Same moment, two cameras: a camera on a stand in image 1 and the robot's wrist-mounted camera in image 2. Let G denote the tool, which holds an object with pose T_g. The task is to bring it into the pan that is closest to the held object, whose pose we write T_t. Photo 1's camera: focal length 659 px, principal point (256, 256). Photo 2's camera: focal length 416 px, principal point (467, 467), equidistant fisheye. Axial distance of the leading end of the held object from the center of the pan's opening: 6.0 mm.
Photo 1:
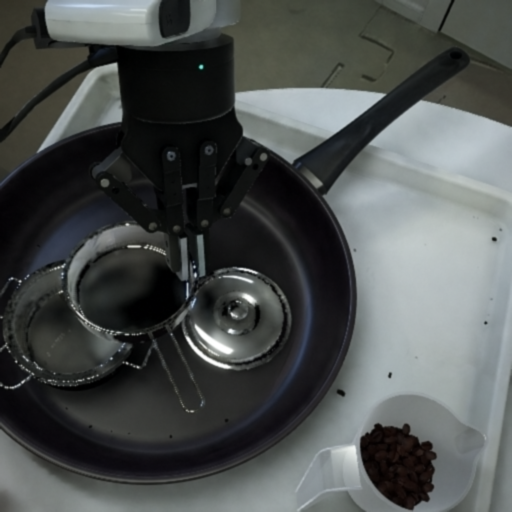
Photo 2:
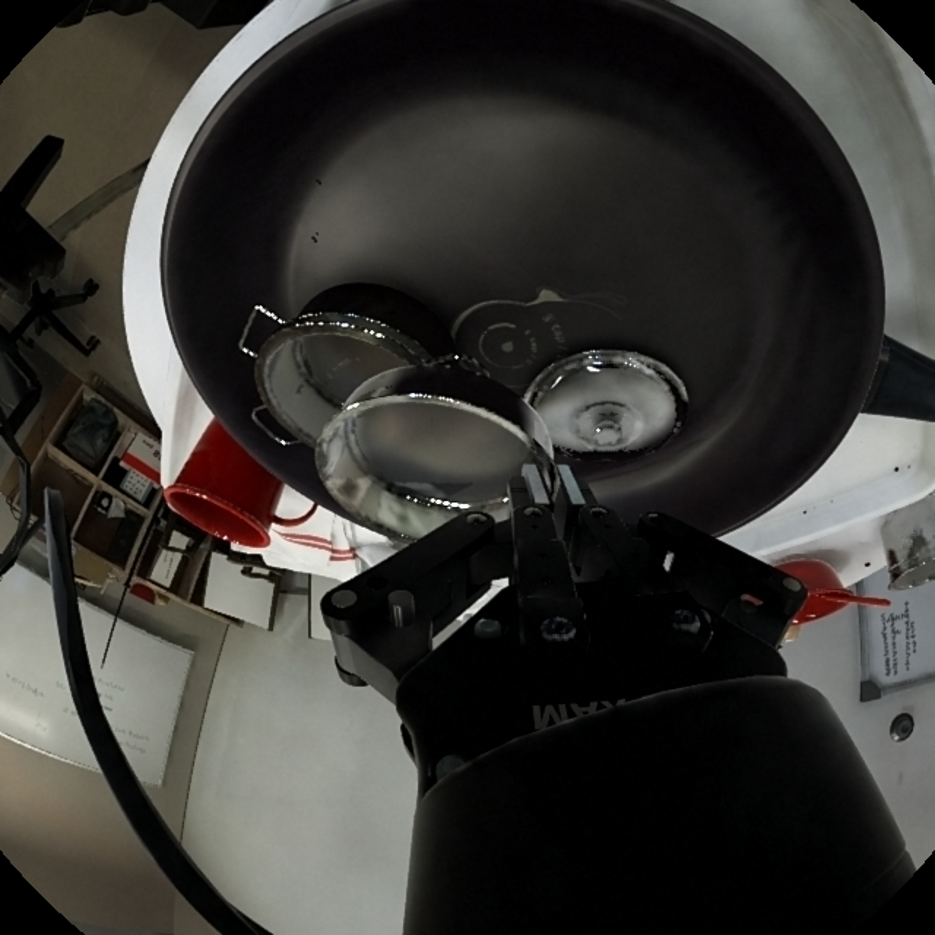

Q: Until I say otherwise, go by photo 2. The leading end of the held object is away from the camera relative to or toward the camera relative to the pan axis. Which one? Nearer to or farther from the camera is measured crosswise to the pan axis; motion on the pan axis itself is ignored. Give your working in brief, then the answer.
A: Photo 2: leading end at (444, 445), pan at (501, 425)
Photo 1: leading end at (133, 292), pan at (158, 275)
Let g be the gap along the axis, d the offset away from photo 2's camera, and s the offset to the right in photo 2
s ≈ -21.5 mm
In photo 2 it looks 11.7 mm out along the axis: 0.78 g + 0.63 d + 0.05 s = 11.7
In photo 1 it looks -11.3 mm out along the axis: 0.45 g - 0.89 d + 0.12 s = -11.3
Solving: g = 6.0 mm, d = 12.8 mm
Answer: Away

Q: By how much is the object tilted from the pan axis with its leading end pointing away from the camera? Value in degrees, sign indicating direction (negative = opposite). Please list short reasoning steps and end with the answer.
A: Leading end at (444, 445)
20 mm back along its center line: (436, 482)
If it were straight, that would be at (435, 485)
The difference has a component of 2.6 px toward the camera
At about 1.25 px/mm, that's 2.6 / 1.25 = 2.1 mm
Its tail end leans asin(2.1 / 20) = 6° that way, so its leading end points away from the camera
Answer: 6

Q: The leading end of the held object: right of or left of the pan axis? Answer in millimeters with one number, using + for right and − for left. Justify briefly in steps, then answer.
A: Leading end at (444, 445), pan at (501, 425)
Gap along the axis ≈ 6.0 mm
Pushed straight in, it lands at (447, 434)
Its miss has a component of 50.9 px left
Scale that way ≈ 2.37 px/mm
Offset = 50.9 / 2.37 = 21.5 mm
Answer: -21.5
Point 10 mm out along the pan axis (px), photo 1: (158, 269)
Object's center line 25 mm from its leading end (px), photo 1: (131, 274)
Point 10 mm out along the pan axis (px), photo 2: (498, 445)
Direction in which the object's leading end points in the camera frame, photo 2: [0.14, -0.77, 0.63]
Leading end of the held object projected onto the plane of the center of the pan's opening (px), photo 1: (134, 295)

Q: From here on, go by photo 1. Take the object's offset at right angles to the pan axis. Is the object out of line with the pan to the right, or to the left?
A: left

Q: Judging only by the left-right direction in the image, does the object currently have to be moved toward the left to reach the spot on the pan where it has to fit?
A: No
